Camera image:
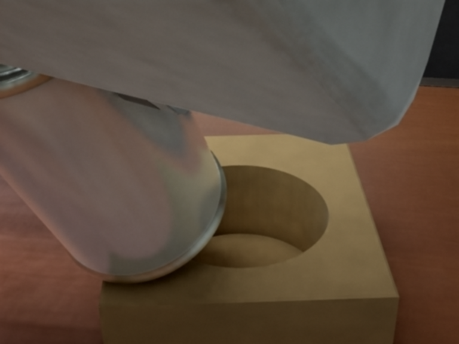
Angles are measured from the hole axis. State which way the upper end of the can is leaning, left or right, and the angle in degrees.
Left, 15.1 degrees
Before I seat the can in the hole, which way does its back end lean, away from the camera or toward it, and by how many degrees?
Toward the camera, by 22.7 degrees.
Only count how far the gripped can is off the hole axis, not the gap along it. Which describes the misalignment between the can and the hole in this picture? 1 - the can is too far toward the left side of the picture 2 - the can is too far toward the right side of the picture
1
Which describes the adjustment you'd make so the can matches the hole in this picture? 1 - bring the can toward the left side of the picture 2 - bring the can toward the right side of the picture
2
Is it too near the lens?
Yes
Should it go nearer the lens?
No
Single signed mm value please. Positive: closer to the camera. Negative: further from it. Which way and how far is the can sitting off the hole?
11.3
